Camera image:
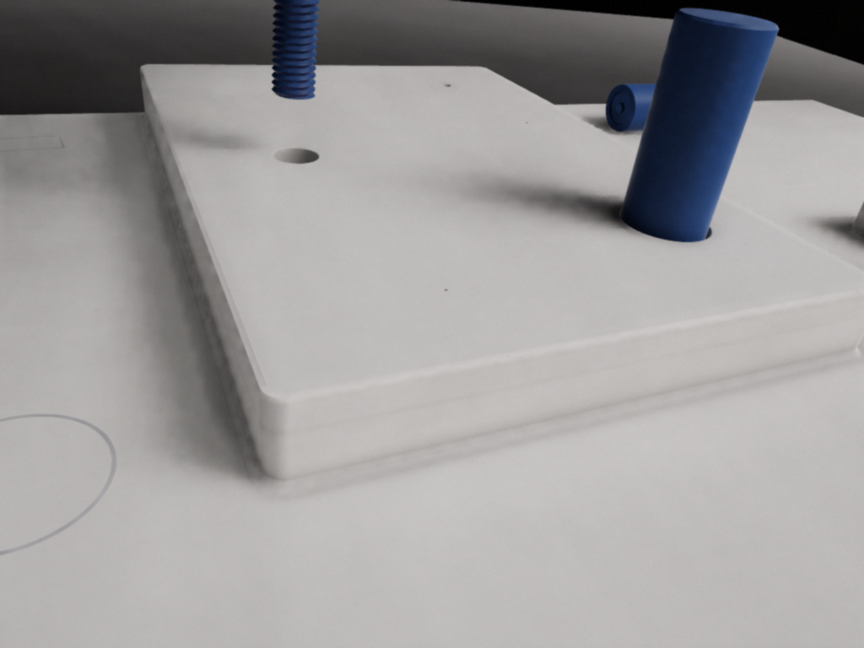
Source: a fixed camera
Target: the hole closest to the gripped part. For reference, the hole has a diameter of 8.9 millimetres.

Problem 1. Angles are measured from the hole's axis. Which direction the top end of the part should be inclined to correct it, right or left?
It should be inclined to the left.

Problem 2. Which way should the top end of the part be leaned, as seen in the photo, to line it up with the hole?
Left
